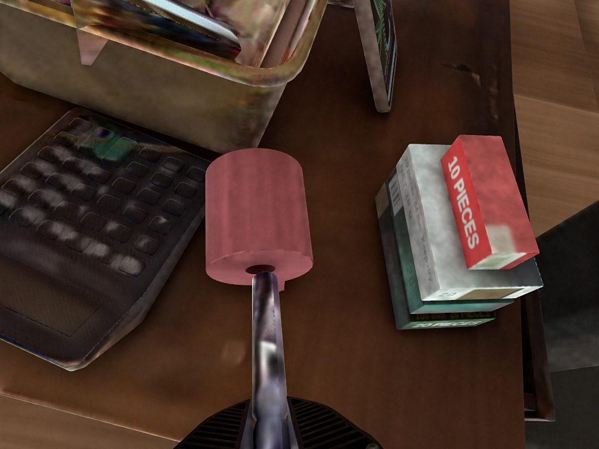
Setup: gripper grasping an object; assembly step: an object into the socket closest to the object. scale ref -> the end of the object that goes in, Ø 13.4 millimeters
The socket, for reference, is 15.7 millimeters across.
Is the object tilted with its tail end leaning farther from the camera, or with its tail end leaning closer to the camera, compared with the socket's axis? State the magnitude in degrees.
Closer, 21 degrees
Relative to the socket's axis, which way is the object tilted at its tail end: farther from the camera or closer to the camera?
Closer
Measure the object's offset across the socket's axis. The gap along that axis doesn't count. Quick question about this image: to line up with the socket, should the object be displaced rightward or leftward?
It should be displaced leftward.
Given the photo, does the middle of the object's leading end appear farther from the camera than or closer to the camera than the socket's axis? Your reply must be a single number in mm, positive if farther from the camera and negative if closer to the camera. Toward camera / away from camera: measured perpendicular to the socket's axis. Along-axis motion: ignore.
-1.8
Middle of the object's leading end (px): (264, 276)
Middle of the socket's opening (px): (260, 269)
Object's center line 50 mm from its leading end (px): (268, 369)
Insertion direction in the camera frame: [-0.10, -0.90, 0.41]
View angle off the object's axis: 51 degrees
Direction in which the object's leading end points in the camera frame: [-0.09, -0.69, 0.71]
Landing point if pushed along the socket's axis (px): (264, 268)
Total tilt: 21 degrees
